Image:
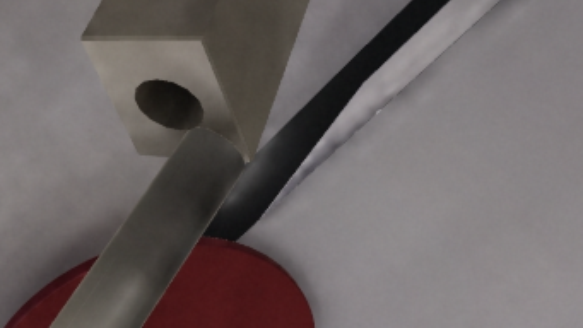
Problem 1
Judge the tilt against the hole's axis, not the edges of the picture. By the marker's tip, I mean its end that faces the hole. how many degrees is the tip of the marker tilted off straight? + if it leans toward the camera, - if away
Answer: +13°
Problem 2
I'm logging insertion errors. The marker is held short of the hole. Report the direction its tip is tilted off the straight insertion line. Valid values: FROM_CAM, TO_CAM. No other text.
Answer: TO_CAM
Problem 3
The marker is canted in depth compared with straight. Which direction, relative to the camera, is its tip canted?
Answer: Toward the camera
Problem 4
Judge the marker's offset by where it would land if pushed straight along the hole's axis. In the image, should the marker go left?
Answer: Yes
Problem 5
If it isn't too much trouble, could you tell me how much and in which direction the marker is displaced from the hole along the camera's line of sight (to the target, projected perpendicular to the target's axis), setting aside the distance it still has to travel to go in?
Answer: 0.7 mm away from the camera
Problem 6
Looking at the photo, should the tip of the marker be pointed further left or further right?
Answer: It should be pointed further left.
